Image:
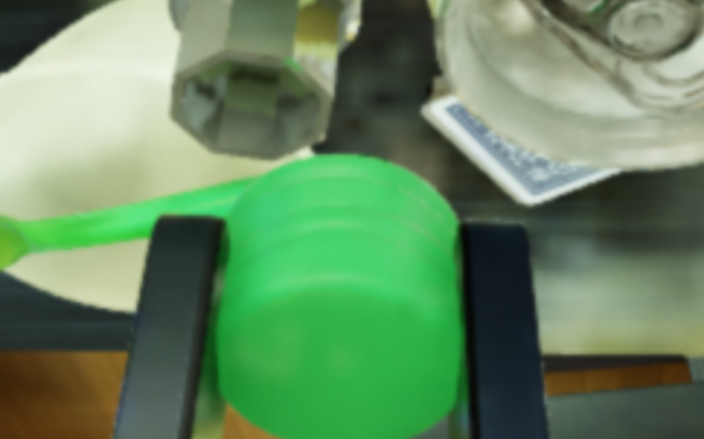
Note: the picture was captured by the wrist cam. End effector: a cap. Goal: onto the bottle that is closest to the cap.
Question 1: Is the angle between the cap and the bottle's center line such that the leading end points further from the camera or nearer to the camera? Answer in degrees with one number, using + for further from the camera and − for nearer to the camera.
9.0
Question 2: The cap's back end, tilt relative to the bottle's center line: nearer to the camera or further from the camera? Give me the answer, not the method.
nearer
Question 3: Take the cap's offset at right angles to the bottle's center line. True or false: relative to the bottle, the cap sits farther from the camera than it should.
True
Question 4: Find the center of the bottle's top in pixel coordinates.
(249, 108)
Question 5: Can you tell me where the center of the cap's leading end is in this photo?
(343, 232)
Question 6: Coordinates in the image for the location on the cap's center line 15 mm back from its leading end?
(338, 347)
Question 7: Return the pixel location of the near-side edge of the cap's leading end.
(354, 145)
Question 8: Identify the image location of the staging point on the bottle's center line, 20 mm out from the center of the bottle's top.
(229, 253)
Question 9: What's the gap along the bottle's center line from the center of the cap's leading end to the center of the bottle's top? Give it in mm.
15 mm
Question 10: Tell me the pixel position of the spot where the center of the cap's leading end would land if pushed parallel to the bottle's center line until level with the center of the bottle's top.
(348, 124)
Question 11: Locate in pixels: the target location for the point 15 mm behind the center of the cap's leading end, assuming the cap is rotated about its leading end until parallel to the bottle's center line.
(336, 361)
